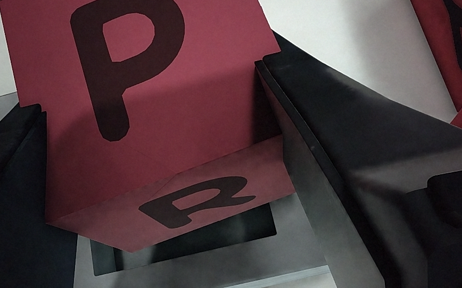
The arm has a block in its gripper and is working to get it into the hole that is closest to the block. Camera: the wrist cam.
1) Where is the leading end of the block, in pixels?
x=190, y=135
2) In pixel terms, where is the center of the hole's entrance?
x=167, y=166
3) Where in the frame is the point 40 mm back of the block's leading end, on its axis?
x=151, y=74
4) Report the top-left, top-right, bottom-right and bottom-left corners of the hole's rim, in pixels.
x=73, y=108, x=234, y=65, x=277, y=234, x=94, y=276
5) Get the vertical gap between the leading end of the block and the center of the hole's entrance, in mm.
8.9 mm
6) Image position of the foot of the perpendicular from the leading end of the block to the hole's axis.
x=159, y=158
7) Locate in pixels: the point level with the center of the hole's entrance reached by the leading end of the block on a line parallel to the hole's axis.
x=197, y=144
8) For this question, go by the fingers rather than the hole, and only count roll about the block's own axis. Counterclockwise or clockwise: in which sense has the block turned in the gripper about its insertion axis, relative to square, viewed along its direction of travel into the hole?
Counterclockwise
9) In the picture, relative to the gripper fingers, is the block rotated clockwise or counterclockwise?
It's rotated counterclockwise.
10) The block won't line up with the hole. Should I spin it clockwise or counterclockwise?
Spin it 7° clockwise.
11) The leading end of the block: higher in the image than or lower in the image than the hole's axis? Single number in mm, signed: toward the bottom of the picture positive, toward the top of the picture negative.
-6.0
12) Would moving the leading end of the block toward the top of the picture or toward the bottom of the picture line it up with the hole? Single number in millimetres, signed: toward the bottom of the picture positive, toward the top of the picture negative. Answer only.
+6.0
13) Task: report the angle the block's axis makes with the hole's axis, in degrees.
0 degrees
